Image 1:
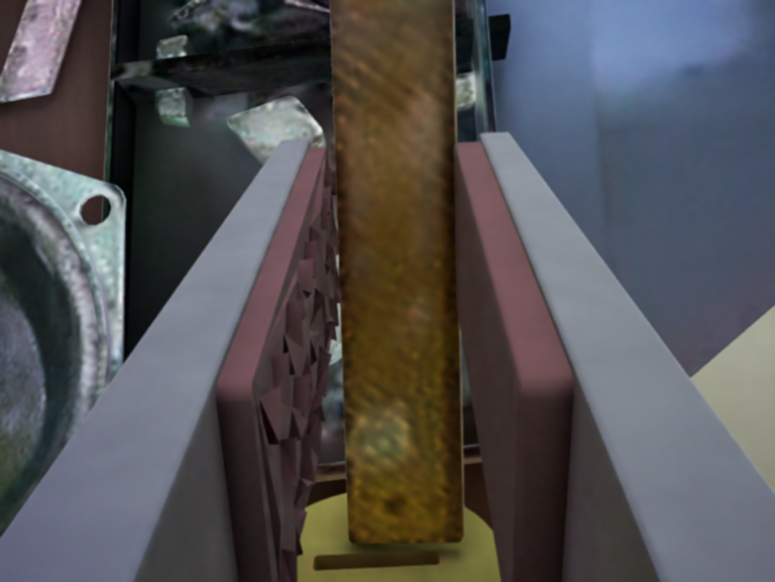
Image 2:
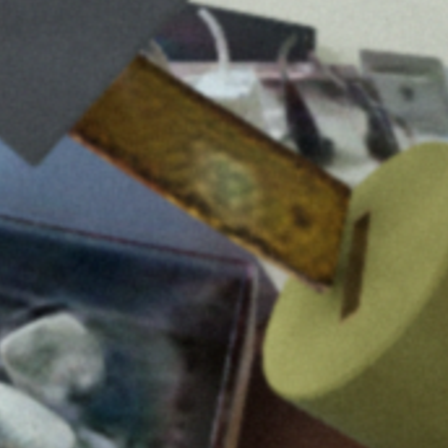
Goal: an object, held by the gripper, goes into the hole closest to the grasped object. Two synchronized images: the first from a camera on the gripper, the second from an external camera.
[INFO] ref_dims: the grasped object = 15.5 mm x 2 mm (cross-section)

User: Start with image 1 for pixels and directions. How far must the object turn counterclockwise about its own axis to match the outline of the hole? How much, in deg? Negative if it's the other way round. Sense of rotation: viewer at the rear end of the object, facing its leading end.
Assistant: +10

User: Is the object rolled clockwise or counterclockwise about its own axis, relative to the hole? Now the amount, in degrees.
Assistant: 10 deg clockwise
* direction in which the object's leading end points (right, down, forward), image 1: [0.03, 0.97, 0.23]
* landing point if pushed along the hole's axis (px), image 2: (349, 247)
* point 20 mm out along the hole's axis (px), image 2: (211, 158)
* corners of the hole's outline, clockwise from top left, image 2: (354, 222), (371, 208), (358, 309), (338, 323)
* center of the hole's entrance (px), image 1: (376, 559)

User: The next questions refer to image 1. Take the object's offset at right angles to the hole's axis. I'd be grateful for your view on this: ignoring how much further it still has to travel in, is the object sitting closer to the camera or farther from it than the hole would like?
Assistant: farther
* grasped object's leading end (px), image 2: (343, 243)
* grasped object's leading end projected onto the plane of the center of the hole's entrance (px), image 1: (405, 550)

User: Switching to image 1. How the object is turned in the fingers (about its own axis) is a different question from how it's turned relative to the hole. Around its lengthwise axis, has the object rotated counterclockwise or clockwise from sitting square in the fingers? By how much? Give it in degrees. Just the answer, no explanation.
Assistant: 10 deg clockwise
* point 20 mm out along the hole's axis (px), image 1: (365, 425)

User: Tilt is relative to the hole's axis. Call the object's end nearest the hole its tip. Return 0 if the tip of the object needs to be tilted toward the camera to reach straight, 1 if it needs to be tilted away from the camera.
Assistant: 1

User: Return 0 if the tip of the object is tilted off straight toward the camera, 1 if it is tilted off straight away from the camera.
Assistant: 0
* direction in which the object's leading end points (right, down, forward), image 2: [0.84, 0.53, 0.08]
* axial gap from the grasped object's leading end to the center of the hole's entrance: 0.9 mm

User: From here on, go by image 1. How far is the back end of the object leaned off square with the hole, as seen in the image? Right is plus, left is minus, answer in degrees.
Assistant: 2°

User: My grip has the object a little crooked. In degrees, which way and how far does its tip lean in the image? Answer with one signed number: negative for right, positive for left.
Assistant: 2°
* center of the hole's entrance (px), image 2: (356, 262)
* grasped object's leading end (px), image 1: (405, 544)
